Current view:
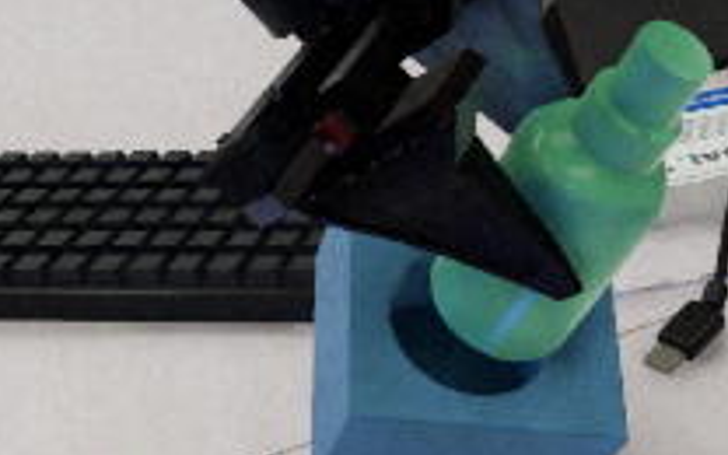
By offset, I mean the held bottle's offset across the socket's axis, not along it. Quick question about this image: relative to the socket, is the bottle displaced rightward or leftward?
It's displaced rightward.

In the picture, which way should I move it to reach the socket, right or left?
left

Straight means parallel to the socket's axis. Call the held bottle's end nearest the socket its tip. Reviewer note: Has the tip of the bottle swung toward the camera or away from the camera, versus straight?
The tip has swung 8° toward the camera.

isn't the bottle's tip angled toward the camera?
yes

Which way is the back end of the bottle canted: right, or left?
It's canted right.

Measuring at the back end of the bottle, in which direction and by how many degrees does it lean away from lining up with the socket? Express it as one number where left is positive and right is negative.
-3°

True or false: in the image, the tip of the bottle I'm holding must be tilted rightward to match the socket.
True

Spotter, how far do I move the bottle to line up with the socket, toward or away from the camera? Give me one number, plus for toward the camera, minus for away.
+6.7 mm

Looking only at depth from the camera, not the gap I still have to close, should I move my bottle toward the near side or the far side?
Toward the near side.
